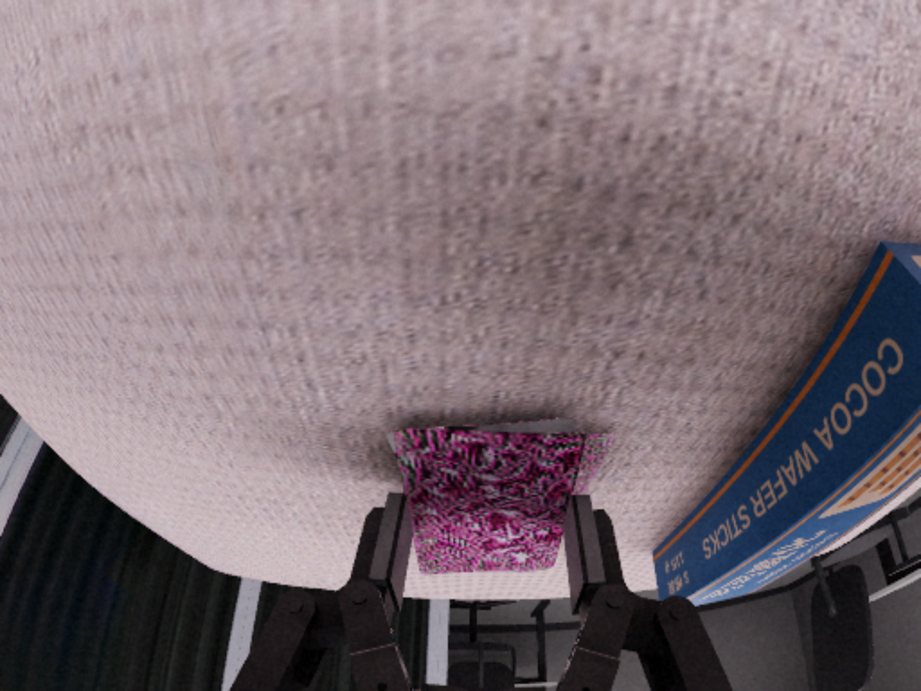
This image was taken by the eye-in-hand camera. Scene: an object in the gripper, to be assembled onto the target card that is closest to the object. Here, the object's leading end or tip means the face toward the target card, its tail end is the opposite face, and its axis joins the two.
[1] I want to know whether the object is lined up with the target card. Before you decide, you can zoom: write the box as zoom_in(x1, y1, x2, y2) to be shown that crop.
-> zoom_in(260, 250, 630, 620)
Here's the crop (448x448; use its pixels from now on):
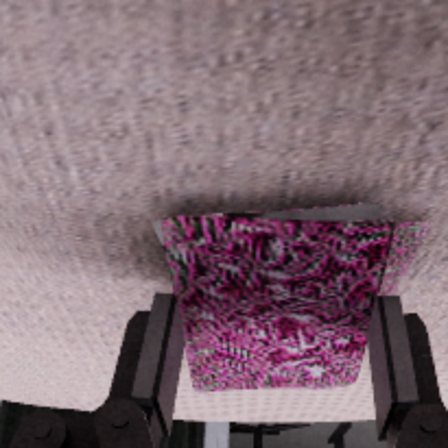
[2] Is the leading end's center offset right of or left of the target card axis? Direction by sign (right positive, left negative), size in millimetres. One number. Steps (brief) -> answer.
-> Leading end at [278, 318], target card at [280, 292]
Gap along the axis ≈ 8.8 mm
Pushed straight on, it lands at [277, 291]
Its miss has a component of 2.6 px left
Scale that way ≈ 3.31 px/mm
Offset = 2.6 / 3.31 = 0.8 mm
Answer: -0.8
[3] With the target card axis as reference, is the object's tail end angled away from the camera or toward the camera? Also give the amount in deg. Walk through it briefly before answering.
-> If it were straight, the object would be seen about 67° from end-on
It's seen about 55° from end-on
Its tail end leans 67 - 55 = 12° toward the camera, so its leading end points away from the camera
Answer: toward, 12°
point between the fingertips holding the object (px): [277, 322]
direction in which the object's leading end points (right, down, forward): [0.02, -0.56, 0.83]
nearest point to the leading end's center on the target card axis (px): [280, 318]
